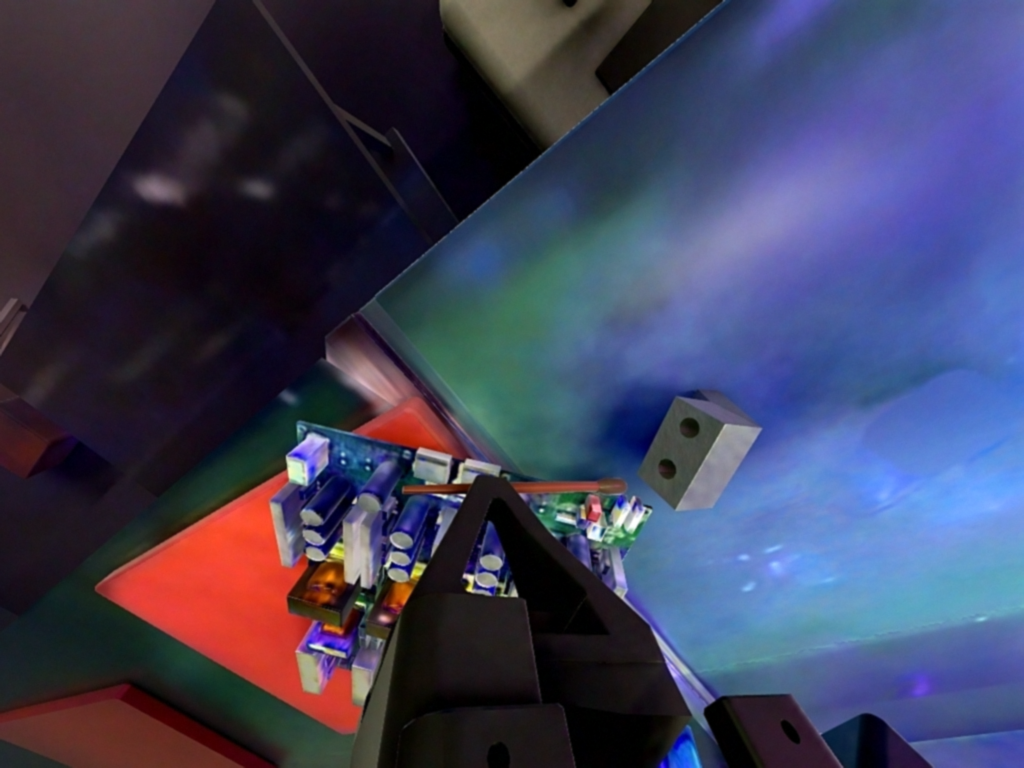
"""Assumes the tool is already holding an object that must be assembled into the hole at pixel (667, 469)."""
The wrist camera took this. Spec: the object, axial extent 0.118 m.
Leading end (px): [623, 486]
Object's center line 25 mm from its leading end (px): [589, 486]
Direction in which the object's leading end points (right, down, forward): [0.89, 0.13, 0.44]
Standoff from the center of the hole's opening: 32.4 mm
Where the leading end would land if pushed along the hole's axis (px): [663, 485]
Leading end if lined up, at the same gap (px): [627, 468]
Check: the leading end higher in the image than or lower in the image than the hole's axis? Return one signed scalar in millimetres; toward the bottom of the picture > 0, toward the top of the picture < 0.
9.2
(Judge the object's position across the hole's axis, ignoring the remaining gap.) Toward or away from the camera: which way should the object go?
Toward the camera
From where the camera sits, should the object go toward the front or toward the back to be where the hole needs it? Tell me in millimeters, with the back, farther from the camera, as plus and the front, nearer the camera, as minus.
-4.3 mm
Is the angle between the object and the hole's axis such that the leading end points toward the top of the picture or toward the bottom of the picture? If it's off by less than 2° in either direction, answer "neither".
neither
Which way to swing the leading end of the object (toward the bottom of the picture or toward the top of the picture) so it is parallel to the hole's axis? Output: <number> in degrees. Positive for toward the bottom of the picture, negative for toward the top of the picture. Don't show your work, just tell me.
0
